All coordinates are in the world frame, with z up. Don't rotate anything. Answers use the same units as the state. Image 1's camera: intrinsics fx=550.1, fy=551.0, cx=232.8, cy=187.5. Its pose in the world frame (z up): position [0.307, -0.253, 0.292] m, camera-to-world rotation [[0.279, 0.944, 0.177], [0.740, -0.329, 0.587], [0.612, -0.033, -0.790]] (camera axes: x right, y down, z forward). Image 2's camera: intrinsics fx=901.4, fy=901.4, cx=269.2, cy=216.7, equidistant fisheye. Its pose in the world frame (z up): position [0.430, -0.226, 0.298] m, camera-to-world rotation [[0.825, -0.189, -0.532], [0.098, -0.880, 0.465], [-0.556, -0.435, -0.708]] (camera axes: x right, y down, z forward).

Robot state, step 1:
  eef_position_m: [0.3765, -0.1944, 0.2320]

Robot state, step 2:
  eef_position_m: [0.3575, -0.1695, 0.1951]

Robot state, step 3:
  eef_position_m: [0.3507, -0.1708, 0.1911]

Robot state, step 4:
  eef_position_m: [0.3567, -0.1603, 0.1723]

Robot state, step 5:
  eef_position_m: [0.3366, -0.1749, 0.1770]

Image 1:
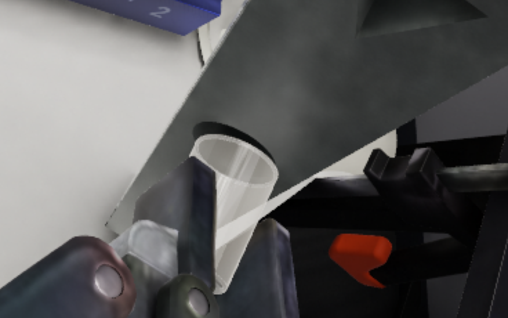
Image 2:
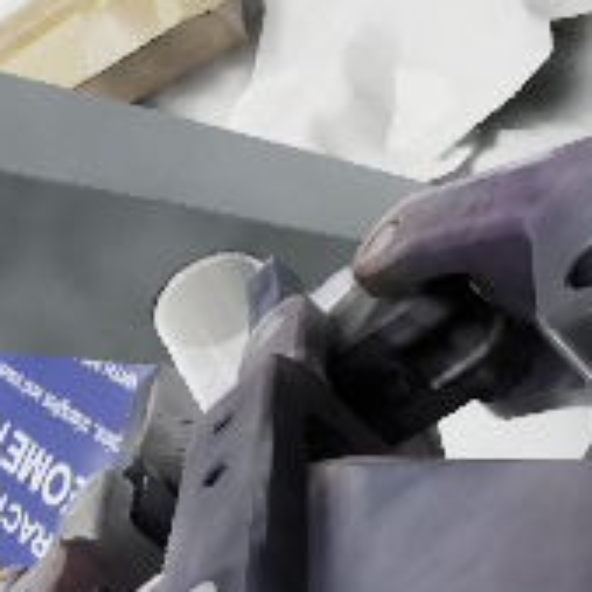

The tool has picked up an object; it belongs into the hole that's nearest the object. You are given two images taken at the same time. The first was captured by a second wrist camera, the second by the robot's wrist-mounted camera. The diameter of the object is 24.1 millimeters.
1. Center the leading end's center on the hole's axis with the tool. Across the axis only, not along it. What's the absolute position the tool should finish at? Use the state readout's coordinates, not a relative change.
[0.3359, -0.1754, 0.1748]
